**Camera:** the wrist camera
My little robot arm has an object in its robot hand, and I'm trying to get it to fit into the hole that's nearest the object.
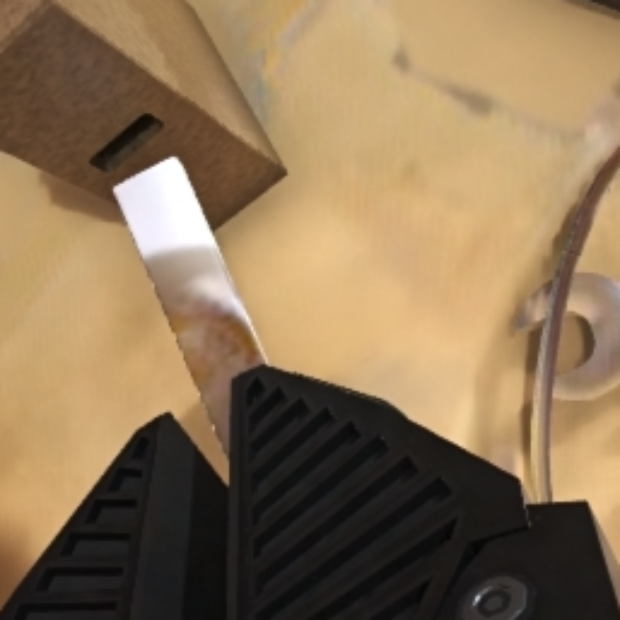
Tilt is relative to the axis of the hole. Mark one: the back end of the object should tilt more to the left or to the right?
right
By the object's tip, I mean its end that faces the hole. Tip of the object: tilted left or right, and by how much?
Right by 5.0°
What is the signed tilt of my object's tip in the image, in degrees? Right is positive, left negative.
5.0°
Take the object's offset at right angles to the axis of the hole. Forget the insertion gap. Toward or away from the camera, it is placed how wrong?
Too much toward the camera
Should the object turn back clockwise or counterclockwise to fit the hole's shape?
counterclockwise
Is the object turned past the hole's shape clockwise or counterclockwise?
clockwise
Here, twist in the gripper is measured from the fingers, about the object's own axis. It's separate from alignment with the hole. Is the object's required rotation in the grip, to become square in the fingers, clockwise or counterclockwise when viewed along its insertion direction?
Counterclockwise
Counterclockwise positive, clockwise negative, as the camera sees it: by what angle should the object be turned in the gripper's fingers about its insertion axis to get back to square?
8.8°
